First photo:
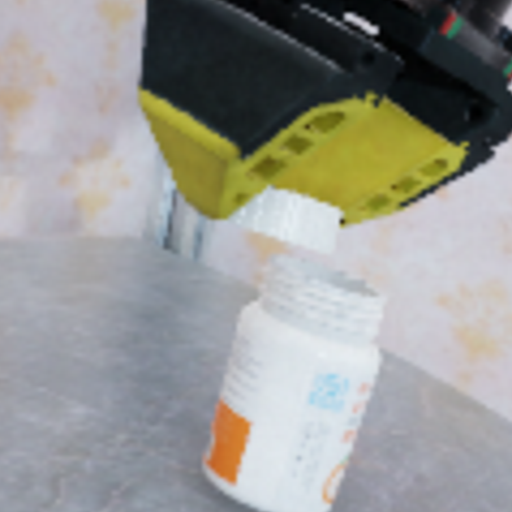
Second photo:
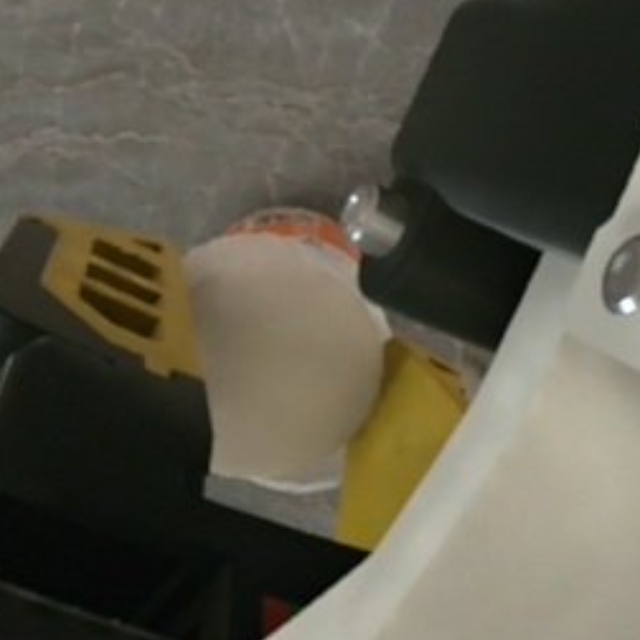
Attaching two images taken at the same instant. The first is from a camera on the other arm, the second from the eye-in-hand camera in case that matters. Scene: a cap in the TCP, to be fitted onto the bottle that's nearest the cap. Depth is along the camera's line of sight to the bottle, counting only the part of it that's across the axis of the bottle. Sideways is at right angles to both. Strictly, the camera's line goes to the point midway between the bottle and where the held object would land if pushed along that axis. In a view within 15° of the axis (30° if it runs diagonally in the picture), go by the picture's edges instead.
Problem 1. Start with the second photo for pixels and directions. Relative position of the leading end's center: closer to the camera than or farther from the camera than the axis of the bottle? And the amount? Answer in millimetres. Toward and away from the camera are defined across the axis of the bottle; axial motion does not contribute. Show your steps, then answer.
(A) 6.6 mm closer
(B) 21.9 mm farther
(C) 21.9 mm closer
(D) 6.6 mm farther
The second photo: leading end at (251, 341), bottle at (304, 419)
The first photo: leading end at (260, 231), bottle at (328, 275)
Let g be the gap along the axis, d the offset away from the second photo's camera, and s the offset to the right in the second photo
s ≈ -8.8 mm
In the second photo it looks -15.2 mm out along the axis: 0.49 g + 0.87 d + 0.04 s = -15.2
In the first photo it looks 6.7 mm out along the axis: 0.98 g + 0.19 s = 6.7
Solving: g = 8.5 mm, d = -21.9 mm
Answer: C
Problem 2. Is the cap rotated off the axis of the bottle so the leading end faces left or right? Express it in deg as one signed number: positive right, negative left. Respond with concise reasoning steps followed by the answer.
Leading end at (251, 341)
10 mm back along its center line: (260, 365)
If it were straight, that would be at (251, 365)
The difference has a component of 8.5 px right
At about 5.91 px/mm, that's 8.5 / 5.91 = 1.4 mm
Its back end leans asin(1.4 / 10) = 8° that way, so its leading end points left
Answer: -8
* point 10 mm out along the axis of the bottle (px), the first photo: (336, 246)
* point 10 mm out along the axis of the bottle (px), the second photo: (307, 444)
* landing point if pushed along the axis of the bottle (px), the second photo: (250, 323)
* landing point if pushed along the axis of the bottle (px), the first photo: (254, 256)
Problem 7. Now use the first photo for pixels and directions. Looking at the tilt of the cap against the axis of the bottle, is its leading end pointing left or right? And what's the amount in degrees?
1 deg left
